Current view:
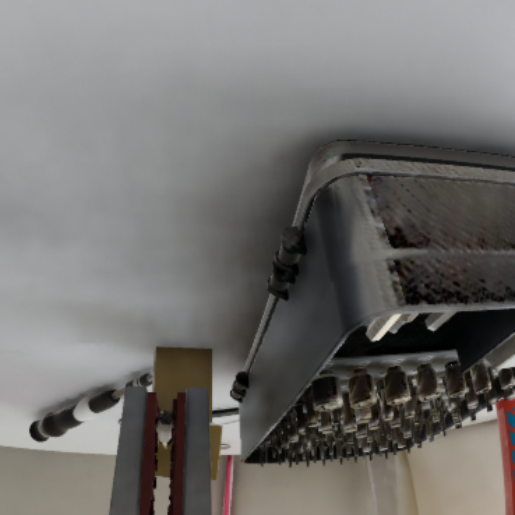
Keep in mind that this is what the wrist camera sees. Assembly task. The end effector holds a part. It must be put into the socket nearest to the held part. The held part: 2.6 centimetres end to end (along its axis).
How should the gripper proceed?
Swing the part's back end 21° down in the image, pivoting on its leading end. Move the part 1 mm right. Then guide it straight in.
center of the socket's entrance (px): [165, 441]
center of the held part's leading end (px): [163, 444]
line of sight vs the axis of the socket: 4°

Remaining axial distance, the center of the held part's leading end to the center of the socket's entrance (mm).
Hard to tell from nearly end-on: probably 11 to 28 mm. A side view would settle it.
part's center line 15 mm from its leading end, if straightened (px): [163, 448]
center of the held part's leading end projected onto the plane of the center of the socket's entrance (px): [163, 440]
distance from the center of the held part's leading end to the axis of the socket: 1 mm
